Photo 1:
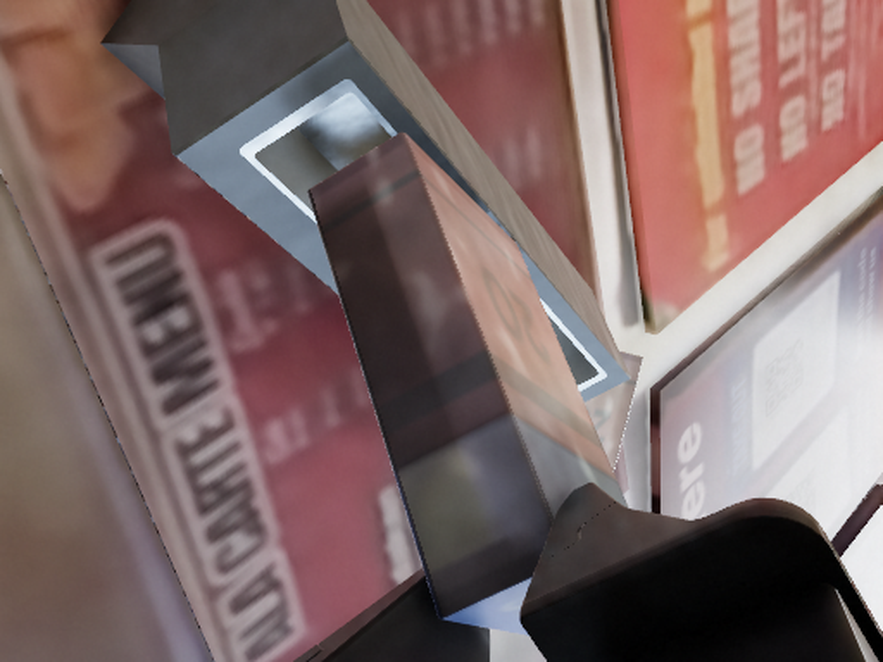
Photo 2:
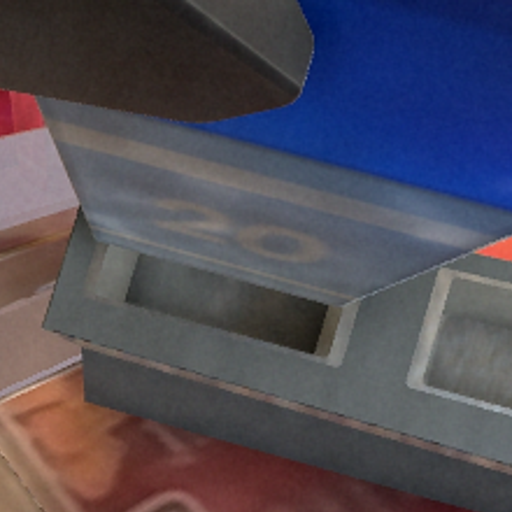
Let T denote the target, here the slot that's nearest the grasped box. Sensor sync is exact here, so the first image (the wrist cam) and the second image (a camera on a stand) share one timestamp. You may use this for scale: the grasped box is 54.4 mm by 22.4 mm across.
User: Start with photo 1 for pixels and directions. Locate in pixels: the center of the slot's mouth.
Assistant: (376, 201)
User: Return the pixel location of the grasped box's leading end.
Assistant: (421, 220)
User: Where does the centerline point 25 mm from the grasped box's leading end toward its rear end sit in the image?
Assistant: (457, 318)
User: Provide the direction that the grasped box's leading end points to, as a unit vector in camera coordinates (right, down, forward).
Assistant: [-0.30, -0.83, 0.48]
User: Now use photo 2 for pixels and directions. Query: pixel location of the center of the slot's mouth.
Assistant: (220, 275)
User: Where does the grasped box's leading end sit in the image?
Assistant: (230, 223)
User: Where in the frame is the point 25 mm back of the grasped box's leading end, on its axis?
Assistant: (251, 178)
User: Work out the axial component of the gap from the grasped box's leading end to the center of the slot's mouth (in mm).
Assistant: 12.0
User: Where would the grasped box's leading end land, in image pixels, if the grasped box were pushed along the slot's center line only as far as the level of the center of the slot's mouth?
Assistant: (230, 241)
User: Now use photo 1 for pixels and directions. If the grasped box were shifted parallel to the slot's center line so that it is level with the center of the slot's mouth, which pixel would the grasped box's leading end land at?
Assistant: (408, 181)
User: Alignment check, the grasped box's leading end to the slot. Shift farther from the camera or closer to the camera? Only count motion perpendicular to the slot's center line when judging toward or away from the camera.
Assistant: Farther
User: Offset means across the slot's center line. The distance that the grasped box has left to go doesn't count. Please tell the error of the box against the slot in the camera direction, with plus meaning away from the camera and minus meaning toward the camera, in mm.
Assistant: -2.7 mm
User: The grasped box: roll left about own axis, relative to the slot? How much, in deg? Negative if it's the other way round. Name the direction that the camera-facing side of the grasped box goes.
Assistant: 1
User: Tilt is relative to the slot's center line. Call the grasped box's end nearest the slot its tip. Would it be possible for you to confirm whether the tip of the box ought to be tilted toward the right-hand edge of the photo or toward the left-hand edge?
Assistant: It ought to be tilted toward the right-hand edge.
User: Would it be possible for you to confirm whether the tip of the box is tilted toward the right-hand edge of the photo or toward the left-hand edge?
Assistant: It is tilted toward the left-hand edge.
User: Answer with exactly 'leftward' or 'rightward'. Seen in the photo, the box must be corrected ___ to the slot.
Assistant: leftward
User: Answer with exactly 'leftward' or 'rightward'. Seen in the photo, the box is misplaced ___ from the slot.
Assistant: rightward
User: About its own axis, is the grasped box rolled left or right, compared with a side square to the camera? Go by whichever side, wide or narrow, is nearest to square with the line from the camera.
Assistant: Left
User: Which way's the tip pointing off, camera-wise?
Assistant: Toward the camera.
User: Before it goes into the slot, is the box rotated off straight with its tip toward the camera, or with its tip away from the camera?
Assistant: It's rotated with its tip toward the camera.
